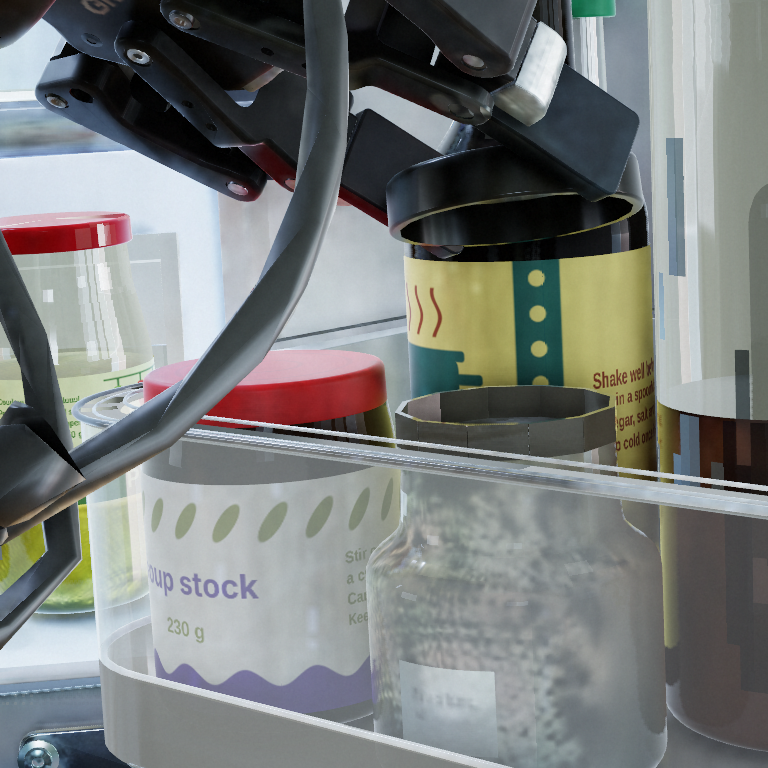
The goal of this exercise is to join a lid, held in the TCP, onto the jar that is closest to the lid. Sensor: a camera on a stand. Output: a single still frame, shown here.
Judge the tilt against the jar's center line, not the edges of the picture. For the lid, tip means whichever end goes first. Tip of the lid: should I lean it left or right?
Left.
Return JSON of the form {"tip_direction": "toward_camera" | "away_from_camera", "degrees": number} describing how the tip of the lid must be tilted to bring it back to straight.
{"tip_direction": "away_from_camera", "degrees": 16}
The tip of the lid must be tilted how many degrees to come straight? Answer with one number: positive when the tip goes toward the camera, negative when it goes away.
-16°
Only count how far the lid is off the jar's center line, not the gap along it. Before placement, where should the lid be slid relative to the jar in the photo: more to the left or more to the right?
It should be slid more to the left.
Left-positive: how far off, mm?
-4 mm
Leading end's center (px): (516, 221)
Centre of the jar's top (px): (506, 403)
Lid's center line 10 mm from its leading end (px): (511, 178)
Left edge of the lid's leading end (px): (389, 235)
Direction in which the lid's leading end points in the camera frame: [0.10, 0.99, -0.11]
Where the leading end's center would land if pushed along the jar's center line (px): (522, 402)
